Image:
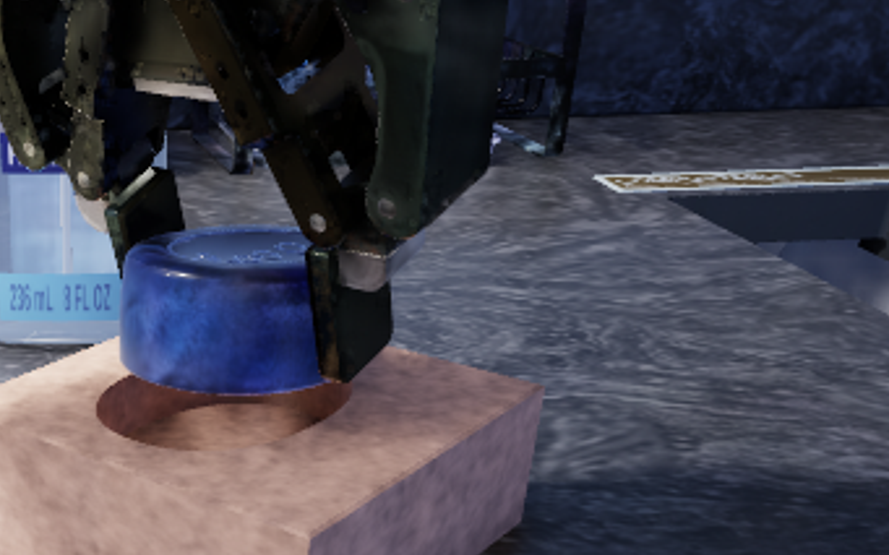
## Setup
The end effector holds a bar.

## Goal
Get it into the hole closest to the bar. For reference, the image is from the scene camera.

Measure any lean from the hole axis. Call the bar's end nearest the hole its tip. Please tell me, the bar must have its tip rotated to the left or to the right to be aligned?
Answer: To the right.
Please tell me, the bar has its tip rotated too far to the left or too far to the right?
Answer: Too far to the left.
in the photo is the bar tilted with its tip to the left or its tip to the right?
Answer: left
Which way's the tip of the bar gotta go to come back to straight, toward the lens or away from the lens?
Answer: Away
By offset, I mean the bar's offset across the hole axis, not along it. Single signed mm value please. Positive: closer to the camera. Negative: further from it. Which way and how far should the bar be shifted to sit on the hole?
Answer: -3.5
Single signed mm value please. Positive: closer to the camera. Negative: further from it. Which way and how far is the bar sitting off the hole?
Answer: 3.5
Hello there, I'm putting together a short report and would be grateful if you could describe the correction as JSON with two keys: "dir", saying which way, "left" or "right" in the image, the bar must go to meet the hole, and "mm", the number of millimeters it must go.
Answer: {"dir": "left", "mm": 4.3}
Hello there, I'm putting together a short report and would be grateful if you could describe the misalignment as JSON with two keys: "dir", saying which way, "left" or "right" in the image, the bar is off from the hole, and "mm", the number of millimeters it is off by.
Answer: {"dir": "right", "mm": 4.3}
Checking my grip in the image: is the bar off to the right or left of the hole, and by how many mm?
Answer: Right, 4.3 mm
